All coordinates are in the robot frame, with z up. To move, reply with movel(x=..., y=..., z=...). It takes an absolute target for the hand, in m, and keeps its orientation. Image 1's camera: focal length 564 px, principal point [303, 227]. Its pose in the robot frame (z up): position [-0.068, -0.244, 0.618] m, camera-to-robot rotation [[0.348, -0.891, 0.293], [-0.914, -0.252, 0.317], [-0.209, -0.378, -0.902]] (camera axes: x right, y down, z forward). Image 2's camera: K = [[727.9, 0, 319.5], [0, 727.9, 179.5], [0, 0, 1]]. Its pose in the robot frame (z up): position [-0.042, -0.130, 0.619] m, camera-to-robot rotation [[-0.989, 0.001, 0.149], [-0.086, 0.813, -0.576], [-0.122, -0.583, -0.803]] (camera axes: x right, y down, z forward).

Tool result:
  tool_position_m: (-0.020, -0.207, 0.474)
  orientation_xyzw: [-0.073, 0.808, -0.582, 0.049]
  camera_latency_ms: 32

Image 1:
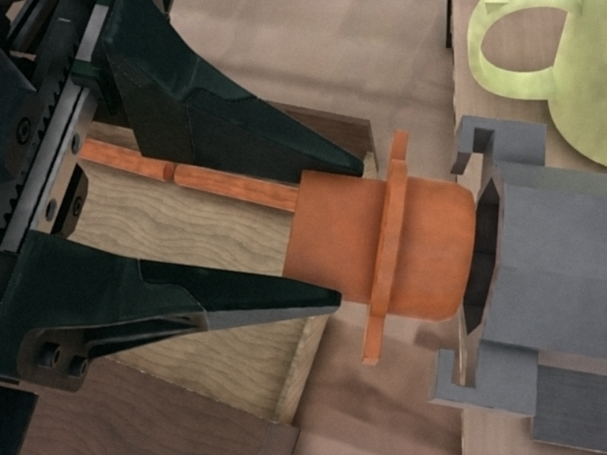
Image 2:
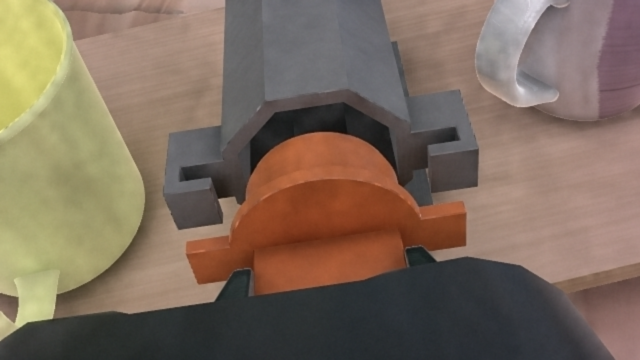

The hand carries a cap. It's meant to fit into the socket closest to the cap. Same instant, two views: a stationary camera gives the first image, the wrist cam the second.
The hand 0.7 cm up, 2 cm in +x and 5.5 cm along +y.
movel(x=0.000, y=-0.152, z=0.481)
